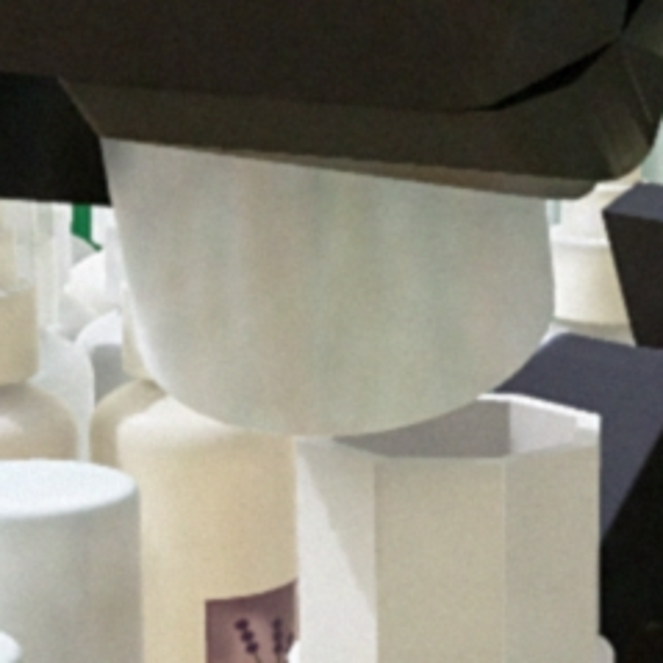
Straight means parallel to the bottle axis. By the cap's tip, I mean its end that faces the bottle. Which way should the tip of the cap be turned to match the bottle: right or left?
Left
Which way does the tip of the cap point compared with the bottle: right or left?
Right
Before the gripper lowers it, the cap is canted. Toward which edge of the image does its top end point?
Left
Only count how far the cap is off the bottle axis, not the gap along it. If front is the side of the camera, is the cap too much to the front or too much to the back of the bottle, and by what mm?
Too much to the front, 6 mm.
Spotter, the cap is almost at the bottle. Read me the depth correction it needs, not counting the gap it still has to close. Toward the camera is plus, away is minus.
-6 mm
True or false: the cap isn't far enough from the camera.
True
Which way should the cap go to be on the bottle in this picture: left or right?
right
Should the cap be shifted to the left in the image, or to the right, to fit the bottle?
It should be shifted to the right.
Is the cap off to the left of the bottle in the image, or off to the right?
It's off to the left.
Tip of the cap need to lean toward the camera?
Yes
